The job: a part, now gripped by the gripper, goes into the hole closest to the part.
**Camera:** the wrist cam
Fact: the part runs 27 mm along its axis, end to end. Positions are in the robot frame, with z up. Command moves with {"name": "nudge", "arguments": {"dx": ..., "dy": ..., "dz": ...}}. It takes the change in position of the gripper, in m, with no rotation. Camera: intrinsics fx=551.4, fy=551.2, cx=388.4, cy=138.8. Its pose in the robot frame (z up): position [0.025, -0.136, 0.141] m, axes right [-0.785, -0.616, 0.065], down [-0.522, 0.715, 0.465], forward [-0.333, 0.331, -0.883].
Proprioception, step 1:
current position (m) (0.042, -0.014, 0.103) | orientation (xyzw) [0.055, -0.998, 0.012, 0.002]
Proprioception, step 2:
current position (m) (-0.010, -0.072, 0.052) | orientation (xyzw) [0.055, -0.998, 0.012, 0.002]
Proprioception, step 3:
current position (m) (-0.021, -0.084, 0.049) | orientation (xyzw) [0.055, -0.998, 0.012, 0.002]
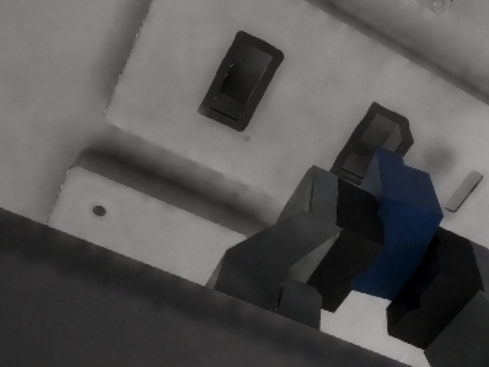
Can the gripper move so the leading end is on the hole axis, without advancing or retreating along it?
{"name": "nudge", "arguments": {"dx": 0.000, "dy": 0.000, "dz": 0.000}}
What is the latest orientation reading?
[0.055, -0.998, 0.012, 0.002]
